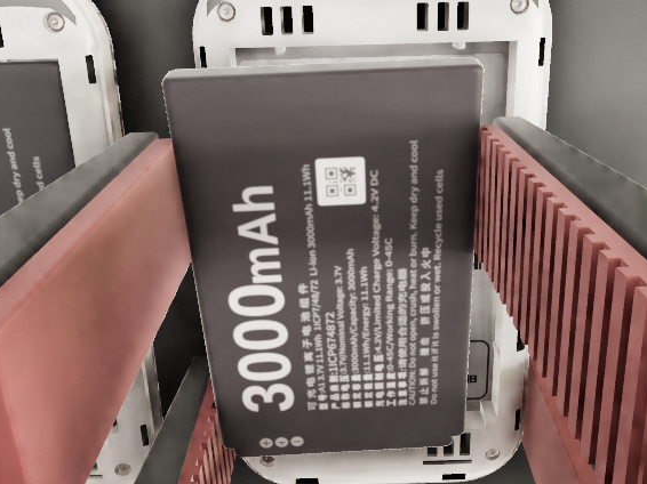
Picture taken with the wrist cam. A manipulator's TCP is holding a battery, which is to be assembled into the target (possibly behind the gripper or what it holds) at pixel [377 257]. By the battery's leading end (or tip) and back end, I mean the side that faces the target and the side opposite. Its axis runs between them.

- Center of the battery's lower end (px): (334, 272)
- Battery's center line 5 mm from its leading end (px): (335, 286)
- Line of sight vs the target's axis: 21 degrees
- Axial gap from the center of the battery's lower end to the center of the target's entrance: 6.8 mm
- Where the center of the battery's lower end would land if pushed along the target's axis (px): (335, 259)
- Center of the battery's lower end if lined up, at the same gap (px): (378, 270)

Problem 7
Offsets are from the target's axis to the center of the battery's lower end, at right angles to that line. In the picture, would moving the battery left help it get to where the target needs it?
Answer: No

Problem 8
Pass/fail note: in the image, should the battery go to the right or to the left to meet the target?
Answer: To the right

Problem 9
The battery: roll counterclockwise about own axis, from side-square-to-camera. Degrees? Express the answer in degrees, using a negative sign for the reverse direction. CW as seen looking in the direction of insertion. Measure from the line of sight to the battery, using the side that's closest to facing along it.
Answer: 1

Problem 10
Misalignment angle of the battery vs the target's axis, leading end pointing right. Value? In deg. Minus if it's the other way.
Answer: -1

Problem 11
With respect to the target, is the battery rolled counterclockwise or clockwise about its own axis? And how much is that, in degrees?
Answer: 1 degree counterclockwise

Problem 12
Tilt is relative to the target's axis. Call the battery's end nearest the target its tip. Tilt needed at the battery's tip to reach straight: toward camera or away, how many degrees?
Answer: Away, 8°

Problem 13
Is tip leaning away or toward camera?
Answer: toward
